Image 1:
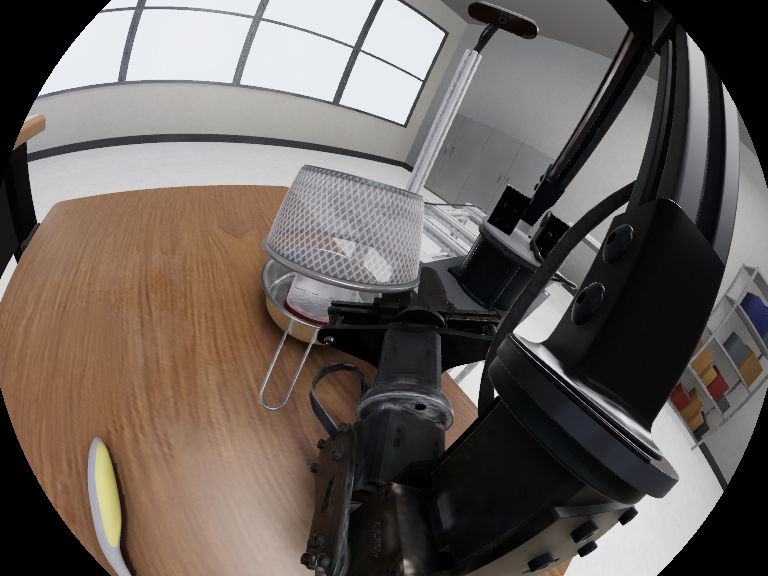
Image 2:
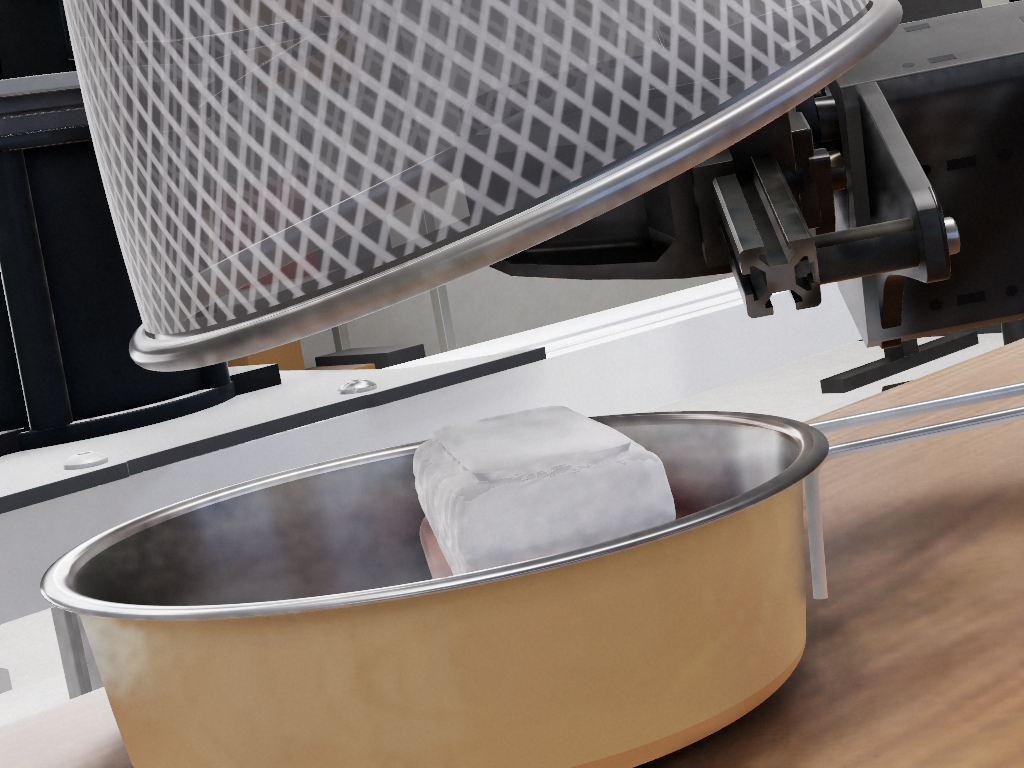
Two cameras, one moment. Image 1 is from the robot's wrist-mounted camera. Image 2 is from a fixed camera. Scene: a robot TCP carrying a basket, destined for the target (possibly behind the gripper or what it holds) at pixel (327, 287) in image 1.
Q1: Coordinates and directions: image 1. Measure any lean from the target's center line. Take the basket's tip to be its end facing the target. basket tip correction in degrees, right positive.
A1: -4.2

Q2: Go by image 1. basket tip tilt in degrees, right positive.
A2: 4.2

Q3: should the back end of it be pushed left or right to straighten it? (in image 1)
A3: right

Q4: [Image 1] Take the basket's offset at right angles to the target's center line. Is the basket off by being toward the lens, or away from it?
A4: Toward the lens, 4 mm.

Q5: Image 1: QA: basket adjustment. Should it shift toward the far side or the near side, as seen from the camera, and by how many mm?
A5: Far side, 4 mm

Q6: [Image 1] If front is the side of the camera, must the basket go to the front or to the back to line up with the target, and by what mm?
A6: To the back, 4 mm.

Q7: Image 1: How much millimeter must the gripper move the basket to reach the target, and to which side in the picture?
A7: 4 mm to the left

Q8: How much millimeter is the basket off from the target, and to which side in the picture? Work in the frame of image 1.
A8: 4 mm to the right

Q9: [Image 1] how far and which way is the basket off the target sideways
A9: 4 mm right

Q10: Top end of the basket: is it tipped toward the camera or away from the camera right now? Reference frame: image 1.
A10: away
